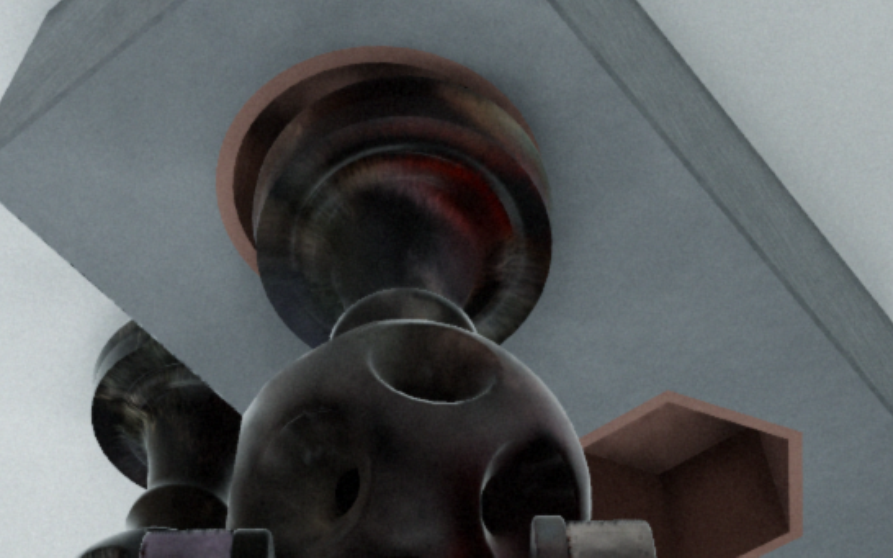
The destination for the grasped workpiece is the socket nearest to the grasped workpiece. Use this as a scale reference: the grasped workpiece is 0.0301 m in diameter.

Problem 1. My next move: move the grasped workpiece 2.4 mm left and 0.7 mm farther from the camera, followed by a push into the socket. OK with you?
Not yet. Swing the grasped workpiece's tail end 7° farther from the camera, pivoting on its leading end. Then make that move, and push it straight in.

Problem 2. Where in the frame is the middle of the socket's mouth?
(379, 193)

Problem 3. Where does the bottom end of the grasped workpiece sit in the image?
(402, 210)

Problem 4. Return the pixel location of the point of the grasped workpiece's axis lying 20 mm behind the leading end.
(405, 313)

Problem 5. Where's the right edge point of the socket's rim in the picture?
(527, 197)

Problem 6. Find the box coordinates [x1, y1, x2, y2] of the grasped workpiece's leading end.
[254, 71, 550, 336]

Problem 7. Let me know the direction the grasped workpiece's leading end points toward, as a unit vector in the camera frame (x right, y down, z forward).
[0.03, -0.42, 0.91]

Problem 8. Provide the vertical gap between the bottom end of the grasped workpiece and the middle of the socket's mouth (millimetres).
4.2

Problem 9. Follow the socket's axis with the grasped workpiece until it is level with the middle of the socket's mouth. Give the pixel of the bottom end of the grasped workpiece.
(402, 187)

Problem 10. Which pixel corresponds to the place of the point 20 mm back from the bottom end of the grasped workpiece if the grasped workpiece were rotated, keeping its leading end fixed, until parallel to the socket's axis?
(400, 335)

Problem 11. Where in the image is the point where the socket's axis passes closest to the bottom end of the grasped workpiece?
(378, 215)
